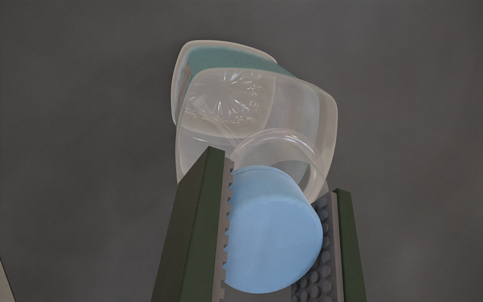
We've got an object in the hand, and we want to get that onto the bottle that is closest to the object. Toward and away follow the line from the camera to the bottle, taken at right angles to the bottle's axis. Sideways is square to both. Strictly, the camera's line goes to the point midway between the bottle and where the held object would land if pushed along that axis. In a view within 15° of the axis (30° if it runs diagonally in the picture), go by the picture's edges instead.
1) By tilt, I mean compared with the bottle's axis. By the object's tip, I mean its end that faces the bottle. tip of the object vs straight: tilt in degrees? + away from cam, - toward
-4.3°
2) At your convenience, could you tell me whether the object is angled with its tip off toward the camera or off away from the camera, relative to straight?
Toward
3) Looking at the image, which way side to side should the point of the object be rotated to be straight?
Right
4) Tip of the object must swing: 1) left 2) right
2
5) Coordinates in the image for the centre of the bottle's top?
[275, 177]
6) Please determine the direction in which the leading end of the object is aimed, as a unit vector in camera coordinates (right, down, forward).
[-0.22, -0.38, 0.90]
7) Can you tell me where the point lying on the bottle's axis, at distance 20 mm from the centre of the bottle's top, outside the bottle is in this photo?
[290, 204]
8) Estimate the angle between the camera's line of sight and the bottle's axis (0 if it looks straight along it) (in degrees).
26.5 degrees
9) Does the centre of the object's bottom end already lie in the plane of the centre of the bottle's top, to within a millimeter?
No
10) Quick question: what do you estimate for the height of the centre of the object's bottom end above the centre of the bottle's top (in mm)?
14.7 mm
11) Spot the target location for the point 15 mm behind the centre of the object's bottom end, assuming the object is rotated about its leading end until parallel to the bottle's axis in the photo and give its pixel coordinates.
[262, 237]
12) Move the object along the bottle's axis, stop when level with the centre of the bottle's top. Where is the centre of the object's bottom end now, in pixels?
[244, 191]
